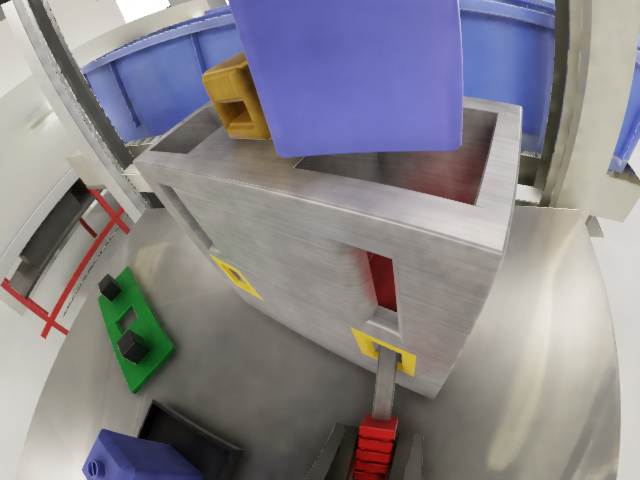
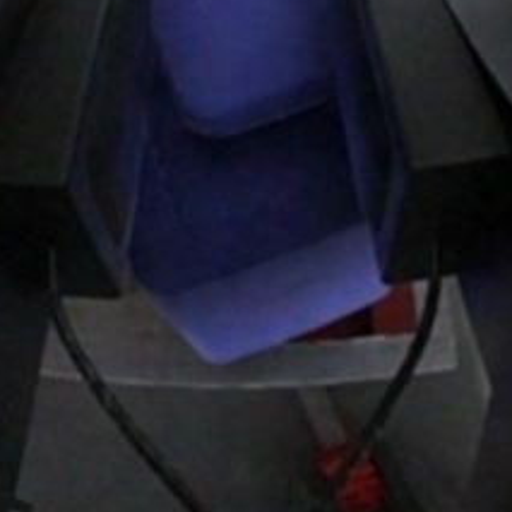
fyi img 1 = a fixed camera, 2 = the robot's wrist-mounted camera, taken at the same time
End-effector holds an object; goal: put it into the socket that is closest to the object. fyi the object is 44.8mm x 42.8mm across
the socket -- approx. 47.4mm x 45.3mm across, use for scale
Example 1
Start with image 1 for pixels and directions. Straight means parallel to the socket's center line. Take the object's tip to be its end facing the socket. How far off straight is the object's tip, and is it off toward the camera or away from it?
4.5°, toward the camera
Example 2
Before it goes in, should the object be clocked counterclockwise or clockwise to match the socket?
clockwise
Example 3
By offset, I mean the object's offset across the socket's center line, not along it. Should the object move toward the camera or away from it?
toward
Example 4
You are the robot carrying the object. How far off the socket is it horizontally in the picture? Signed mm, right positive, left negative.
-9.0 mm
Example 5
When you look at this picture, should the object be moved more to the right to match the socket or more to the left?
right
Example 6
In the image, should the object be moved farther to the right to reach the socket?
Yes
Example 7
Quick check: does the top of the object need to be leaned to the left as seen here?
Yes.
